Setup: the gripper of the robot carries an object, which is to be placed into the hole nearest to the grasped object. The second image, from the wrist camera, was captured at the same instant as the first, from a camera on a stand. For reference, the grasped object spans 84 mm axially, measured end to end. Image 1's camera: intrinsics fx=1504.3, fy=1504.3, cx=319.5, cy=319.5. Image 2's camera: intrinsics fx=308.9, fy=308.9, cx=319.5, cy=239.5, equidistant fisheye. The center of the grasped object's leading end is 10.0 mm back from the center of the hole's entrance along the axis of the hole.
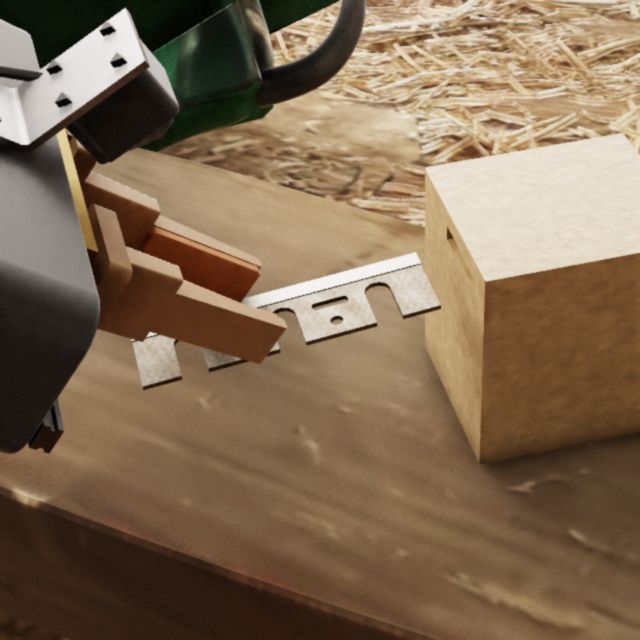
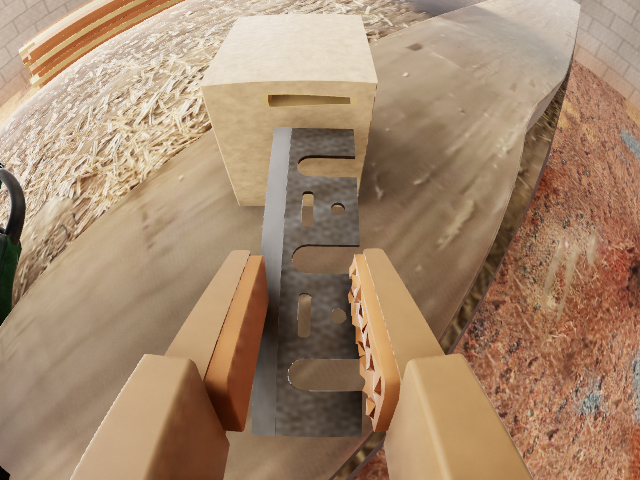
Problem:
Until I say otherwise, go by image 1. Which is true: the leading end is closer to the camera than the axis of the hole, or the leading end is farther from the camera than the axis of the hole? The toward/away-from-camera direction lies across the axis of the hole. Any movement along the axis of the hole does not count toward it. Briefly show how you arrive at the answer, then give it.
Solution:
Image 1: leading end at (428, 280), hole at (460, 259)
Image 2: leading end at (313, 129), hole at (309, 100)
Let g be the gap along the axis, d the offset away from image 1's camera, and s the offset downward in image 1
s ≈ 4.3 mm
In image 1 it looks 10.0 mm out along the axis: 0.97 g + 0.25 d = 10.0
In image 2 it looks 2.0 mm across the axis (right is positive): -0.73 d + 0.68 s = 2.0
Solving: g = 10.0 mm, d = 1.3 mm
=> farther

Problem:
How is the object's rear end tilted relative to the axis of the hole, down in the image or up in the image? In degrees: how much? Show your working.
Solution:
Leading end at (428, 280)
50 mm back along its center line: (256, 327)
If it were straight, that would be at (254, 313)
The difference has a component of 14.4 px down in the image
At about 3.62 px/mm, that's 14.4 / 3.62 = 4.0 mm
Its rear end leans asin(4.0 / 50) = 5° that way, so its leading end points up in the image
=> 5 degrees down

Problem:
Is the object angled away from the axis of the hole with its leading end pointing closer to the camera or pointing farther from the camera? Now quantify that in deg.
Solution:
4 degrees closer

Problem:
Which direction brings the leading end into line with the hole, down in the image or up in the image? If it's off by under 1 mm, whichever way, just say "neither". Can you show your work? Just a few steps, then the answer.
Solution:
Leading end at (428, 280), hole at (460, 259)
Gap along the axis ≈ 10.0 mm
Pushed straight in, it lands at (462, 274)
Its miss has a component of 15.4 px down in the image
Scale that way ≈ 3.56 px/mm
Offset = 15.4 / 3.56 = 4.3 mm
=> up
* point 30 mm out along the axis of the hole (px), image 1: (357, 278)
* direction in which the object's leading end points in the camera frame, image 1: [0.96, -0.26, 0.09]
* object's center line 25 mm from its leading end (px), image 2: (311, 198)
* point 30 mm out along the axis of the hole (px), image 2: (304, 168)
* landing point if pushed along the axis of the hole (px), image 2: (314, 110)

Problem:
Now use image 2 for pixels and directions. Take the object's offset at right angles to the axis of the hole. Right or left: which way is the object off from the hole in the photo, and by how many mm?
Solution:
Right, 1.9 mm
